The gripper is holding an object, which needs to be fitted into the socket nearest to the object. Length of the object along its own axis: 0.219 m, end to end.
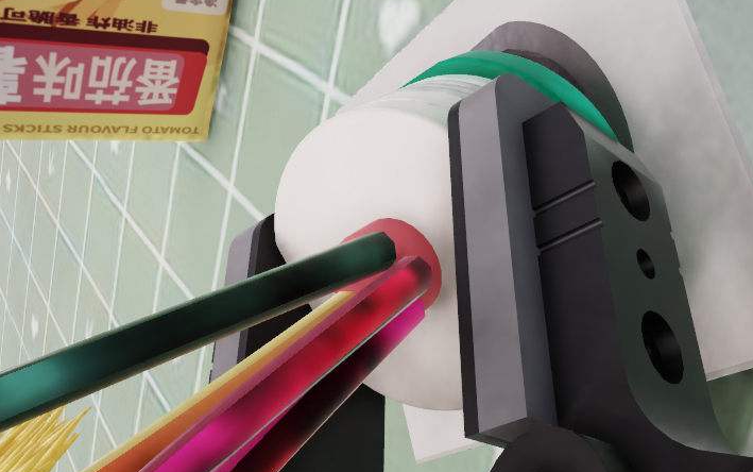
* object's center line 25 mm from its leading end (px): [398, 265]
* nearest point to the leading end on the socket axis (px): [461, 188]
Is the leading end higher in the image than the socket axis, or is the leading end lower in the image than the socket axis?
lower
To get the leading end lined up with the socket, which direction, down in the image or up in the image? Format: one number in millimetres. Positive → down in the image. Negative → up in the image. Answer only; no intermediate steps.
-1.3
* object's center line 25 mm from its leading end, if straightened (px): [343, 201]
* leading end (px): [495, 196]
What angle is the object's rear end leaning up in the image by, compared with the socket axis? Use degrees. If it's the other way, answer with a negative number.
-18
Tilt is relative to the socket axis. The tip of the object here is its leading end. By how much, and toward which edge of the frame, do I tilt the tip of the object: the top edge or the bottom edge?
18° toward the bottom edge
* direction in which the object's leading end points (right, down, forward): [0.49, -0.27, 0.83]
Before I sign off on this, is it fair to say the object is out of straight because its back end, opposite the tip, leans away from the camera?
No
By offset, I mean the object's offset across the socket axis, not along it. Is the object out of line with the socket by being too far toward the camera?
Yes
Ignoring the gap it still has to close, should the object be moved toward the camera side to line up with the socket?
No
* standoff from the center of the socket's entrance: 8.7 mm
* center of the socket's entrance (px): [505, 187]
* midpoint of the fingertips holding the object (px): [413, 229]
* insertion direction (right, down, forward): [0.77, 0.01, 0.63]
